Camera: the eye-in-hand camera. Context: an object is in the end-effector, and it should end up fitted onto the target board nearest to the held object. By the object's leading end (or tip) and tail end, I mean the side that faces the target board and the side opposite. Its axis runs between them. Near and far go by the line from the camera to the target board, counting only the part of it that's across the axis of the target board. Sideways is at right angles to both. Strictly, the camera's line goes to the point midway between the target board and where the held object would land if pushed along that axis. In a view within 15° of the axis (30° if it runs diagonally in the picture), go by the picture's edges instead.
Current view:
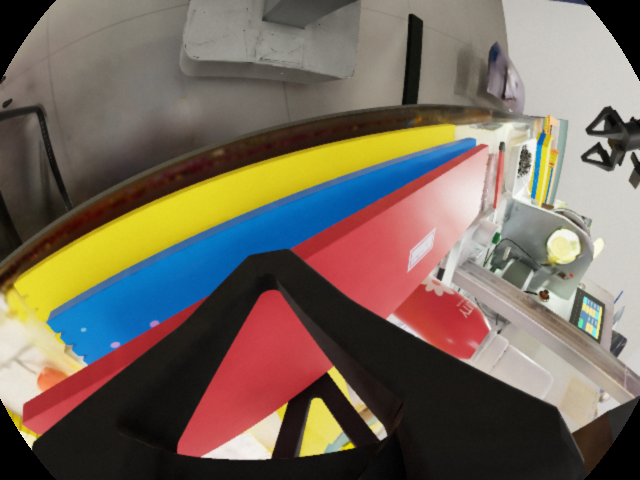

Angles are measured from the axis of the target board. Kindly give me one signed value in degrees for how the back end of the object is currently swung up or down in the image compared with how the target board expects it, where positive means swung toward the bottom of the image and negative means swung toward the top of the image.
-6°

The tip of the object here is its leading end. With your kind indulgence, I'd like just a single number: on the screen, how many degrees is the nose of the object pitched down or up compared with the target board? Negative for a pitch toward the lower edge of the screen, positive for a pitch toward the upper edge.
-6°

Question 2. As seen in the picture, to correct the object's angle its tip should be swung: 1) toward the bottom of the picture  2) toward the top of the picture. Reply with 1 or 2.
2

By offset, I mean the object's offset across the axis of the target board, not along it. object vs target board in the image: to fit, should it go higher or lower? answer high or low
low

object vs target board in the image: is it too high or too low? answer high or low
high

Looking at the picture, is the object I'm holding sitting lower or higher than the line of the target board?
higher

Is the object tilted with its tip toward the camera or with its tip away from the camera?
It's tilted 6° with its tip toward the camera.

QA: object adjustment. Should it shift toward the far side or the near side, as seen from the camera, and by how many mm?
Near side, 3.1 mm

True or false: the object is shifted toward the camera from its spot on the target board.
False
